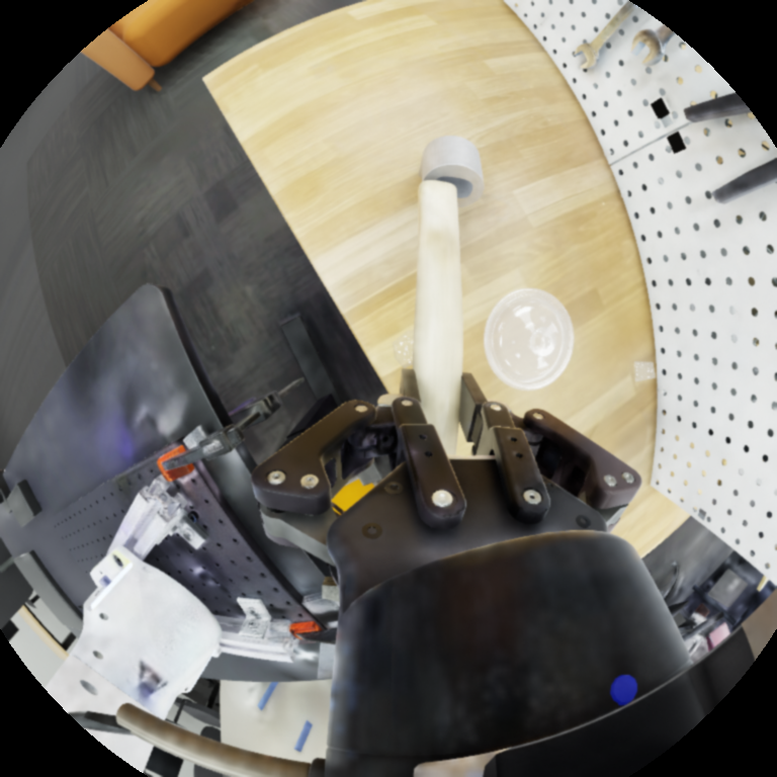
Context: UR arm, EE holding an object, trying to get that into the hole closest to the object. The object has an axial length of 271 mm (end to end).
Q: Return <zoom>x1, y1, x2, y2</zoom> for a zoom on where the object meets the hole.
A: <zoom>330, 150, 490, 310</zoom>
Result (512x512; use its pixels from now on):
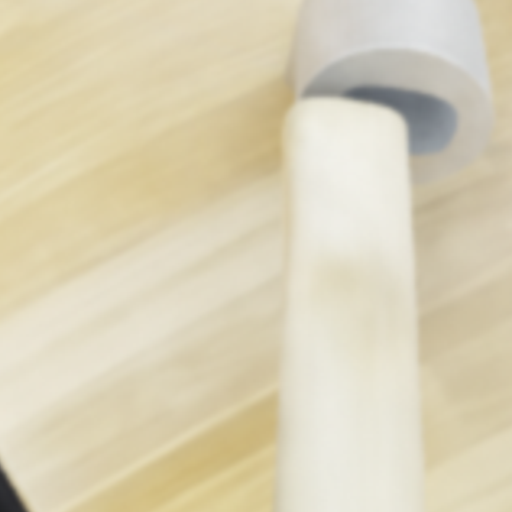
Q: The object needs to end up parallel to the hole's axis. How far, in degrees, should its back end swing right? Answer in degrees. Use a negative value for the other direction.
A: -1
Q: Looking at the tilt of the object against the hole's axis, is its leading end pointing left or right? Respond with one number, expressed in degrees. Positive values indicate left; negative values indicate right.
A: 1
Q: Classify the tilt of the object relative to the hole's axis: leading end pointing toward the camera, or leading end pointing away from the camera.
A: Toward
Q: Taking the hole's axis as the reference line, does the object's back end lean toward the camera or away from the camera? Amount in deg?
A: Away, 3°
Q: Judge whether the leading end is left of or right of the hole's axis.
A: Left
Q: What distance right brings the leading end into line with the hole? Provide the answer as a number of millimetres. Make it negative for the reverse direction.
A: 11.5
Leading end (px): (344, 125)
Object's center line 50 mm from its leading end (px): (348, 297)
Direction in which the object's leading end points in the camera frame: [0.06, -0.99, 0.15]
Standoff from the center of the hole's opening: 2.2 mm
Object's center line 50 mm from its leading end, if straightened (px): (344, 288)
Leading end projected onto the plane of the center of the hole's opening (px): (344, 119)
